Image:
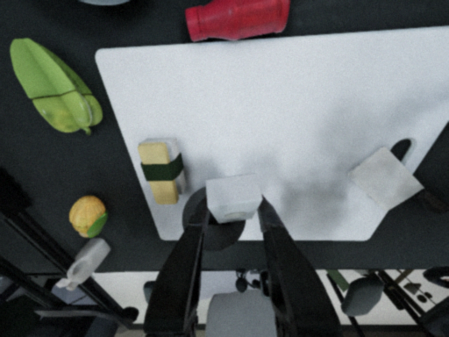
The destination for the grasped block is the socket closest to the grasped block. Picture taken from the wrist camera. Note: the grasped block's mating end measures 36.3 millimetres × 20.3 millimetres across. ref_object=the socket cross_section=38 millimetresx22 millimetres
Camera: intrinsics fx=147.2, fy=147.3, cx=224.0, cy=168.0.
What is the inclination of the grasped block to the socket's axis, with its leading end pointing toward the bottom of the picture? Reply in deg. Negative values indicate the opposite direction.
0
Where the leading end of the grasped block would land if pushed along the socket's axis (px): (233, 213)
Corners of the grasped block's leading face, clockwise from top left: (216, 204), (248, 200), (252, 218), (218, 223)
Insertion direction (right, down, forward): [0.06, 0.48, 0.87]
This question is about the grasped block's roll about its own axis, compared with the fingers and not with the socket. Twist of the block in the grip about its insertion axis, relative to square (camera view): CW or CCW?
CCW
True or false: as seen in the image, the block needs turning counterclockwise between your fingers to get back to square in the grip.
False
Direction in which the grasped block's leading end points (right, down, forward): [0.07, 0.48, 0.88]
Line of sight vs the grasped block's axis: 12°
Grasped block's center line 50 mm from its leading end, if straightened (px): (233, 197)
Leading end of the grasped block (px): (233, 211)
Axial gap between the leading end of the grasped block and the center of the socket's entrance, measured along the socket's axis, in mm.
Hard to tell from nearly end-on: roughly 0 to 10 mm. A side view would settle it.
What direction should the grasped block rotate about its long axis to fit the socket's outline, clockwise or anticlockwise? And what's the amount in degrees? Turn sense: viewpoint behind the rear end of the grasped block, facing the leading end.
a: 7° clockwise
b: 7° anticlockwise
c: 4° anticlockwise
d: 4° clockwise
a
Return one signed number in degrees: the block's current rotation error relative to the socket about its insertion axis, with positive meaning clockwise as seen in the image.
-7
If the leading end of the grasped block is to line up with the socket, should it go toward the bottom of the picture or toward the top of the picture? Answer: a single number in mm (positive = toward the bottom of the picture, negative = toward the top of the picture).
1
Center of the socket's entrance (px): (213, 214)
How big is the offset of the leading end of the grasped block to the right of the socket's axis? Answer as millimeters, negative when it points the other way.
23
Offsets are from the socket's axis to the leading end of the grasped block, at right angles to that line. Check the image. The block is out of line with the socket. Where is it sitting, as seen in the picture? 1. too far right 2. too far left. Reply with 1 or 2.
1
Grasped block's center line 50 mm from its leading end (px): (233, 197)
